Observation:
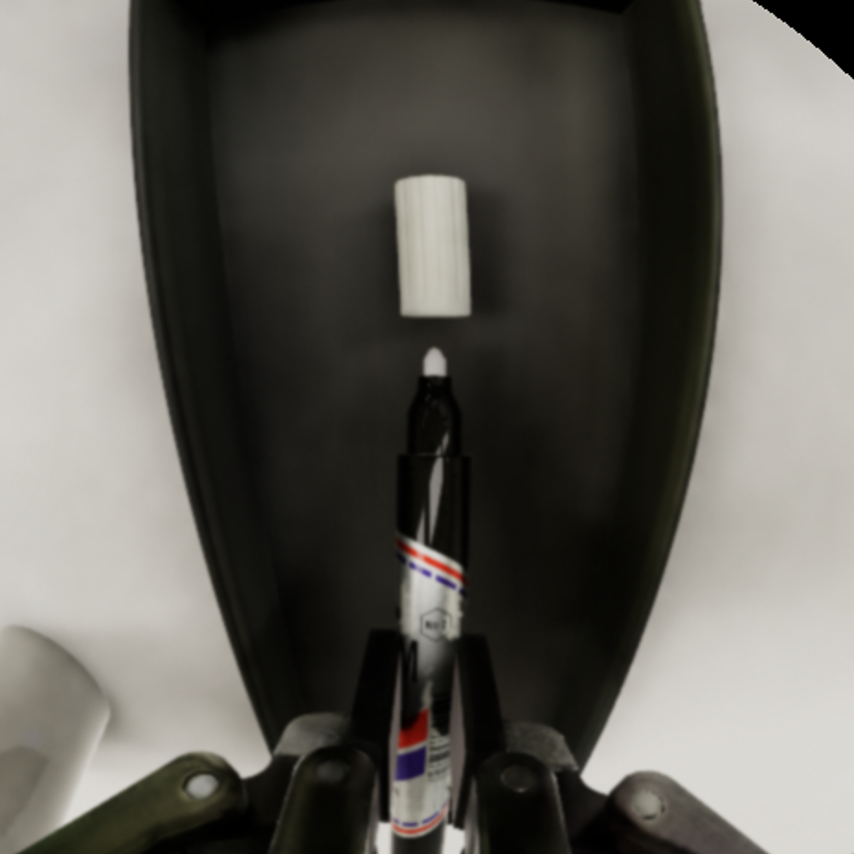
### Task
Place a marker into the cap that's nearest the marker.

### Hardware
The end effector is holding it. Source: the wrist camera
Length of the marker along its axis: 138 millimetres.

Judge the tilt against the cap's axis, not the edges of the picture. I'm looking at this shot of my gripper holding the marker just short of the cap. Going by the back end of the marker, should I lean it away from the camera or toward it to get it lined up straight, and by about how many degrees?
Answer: Away from the camera, 18°
